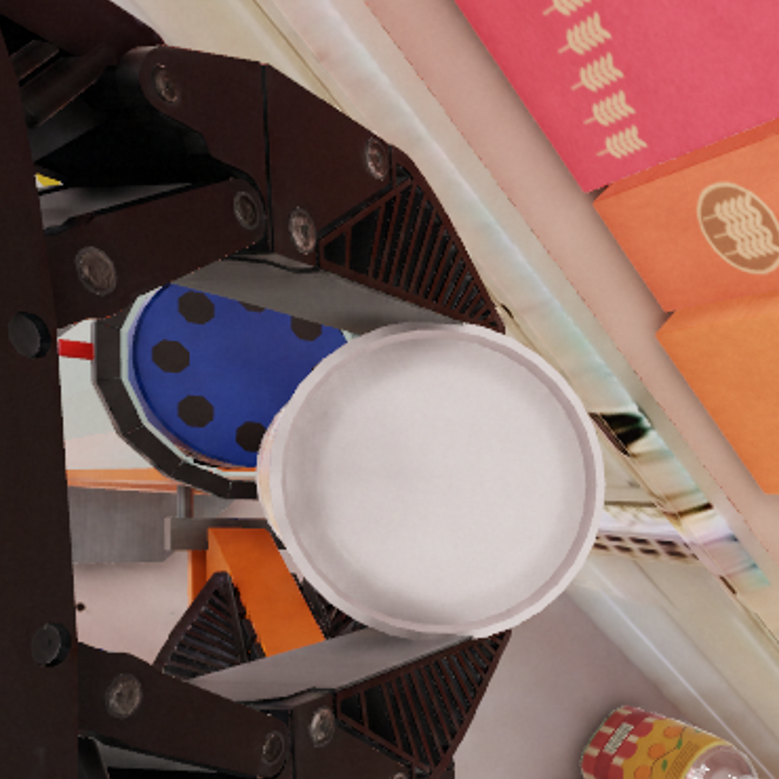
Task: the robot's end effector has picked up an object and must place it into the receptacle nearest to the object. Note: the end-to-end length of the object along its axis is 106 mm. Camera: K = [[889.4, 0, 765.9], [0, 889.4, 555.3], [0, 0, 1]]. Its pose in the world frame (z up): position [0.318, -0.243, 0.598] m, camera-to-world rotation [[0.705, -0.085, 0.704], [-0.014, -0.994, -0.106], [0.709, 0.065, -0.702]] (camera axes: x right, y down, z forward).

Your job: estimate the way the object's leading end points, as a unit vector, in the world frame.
[0.24, 0.00, -0.97]
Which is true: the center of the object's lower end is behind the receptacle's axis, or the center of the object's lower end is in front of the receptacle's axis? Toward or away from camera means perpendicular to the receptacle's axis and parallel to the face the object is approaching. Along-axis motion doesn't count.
behind
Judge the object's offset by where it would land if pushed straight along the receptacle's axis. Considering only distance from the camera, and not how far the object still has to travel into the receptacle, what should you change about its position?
Move it closer to the camera
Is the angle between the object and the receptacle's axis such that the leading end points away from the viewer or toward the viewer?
away
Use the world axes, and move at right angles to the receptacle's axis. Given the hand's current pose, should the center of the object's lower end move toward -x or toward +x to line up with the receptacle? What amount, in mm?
-x, 20.9 mm
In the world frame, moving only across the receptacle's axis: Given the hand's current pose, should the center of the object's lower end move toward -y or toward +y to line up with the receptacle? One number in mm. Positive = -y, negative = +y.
-32.8
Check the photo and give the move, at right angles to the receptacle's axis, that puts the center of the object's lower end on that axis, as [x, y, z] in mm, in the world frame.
[-20.9, 32.8, 0.0]
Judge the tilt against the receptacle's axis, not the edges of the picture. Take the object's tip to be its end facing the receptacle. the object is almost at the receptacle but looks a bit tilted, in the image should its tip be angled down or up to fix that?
its tip should be angled up.
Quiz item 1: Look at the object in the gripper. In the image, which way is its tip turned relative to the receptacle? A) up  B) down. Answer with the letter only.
B
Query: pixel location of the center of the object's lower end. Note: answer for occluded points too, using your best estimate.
[375, 479]
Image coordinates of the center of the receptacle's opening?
[256, 369]
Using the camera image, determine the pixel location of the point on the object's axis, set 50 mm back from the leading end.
[404, 480]
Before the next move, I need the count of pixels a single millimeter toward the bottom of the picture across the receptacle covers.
3.5
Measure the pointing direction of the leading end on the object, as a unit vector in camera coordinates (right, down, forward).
[-0.51, -0.08, 0.85]
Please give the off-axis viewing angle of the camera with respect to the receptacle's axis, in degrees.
16.6°
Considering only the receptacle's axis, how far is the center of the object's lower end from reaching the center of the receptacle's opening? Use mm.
31.0 mm
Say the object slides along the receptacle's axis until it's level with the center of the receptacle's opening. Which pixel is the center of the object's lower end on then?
[336, 478]
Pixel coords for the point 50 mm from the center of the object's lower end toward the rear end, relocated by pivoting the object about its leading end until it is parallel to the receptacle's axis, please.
[454, 480]
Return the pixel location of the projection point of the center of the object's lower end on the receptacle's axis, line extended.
[290, 360]
